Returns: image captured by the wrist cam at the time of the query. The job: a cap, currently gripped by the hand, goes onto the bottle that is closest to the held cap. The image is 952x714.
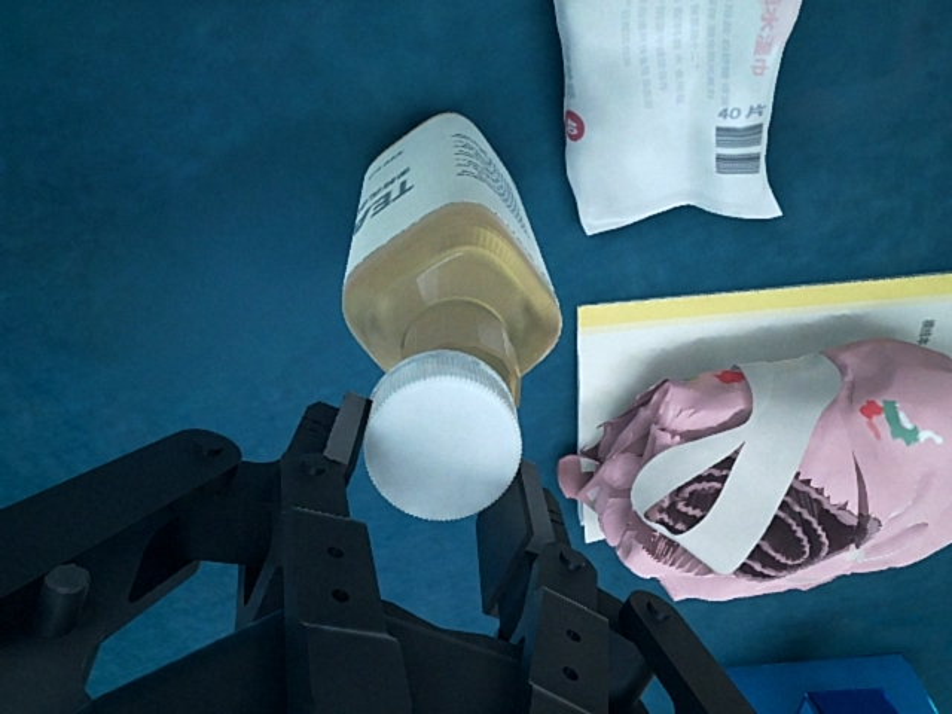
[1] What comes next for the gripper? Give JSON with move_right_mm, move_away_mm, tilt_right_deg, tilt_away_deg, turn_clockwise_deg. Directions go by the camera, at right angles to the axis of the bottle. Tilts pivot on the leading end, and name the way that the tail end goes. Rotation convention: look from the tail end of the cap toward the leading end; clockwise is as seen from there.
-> {"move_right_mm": 5.4, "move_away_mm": -1.0, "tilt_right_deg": -1, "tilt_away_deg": 15, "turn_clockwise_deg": 0}
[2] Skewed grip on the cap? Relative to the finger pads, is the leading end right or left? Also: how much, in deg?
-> 0.1° right
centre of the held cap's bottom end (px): (441, 422)
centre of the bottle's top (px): (460, 393)
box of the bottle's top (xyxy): [399, 341, 521, 441]
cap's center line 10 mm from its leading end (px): (442, 437)
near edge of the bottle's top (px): (458, 341)
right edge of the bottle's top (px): (521, 389)
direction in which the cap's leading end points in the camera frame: [-0.06, -0.28, 0.96]
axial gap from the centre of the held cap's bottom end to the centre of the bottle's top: 10.7 mm
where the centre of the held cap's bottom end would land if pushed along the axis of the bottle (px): (440, 398)
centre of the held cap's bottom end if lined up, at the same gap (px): (462, 417)
